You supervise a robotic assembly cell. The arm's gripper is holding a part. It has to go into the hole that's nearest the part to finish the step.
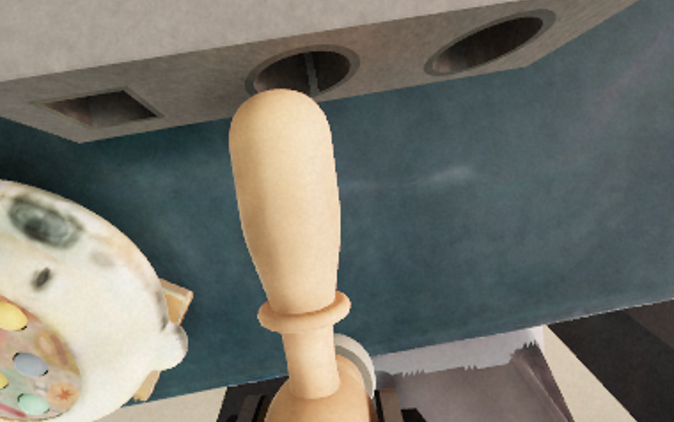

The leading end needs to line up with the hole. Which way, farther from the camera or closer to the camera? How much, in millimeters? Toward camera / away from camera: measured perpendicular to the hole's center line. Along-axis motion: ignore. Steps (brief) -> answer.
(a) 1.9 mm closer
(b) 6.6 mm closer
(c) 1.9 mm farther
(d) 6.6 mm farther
Leading end at [273, 95], hole at [302, 78]
Gap along the axis ≈ 5.8 mm
Pushed straight in, it lands at [270, 75]
Its miss has a component of 9.7 px closer to the camera
Scale that way ≈ 1.47 px/mm
Offset = 9.7 / 1.47 = 6.6 mm
Final answer: d

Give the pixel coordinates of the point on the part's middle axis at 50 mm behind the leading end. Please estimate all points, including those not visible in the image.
[297, 261]

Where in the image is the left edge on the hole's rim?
[254, 88]

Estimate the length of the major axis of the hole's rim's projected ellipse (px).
98 px

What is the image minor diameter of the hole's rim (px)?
43 px

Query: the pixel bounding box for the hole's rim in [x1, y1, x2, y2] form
[254, 51, 350, 98]

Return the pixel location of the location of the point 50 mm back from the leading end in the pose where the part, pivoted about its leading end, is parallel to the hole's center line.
[305, 260]

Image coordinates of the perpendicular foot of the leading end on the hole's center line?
[305, 96]
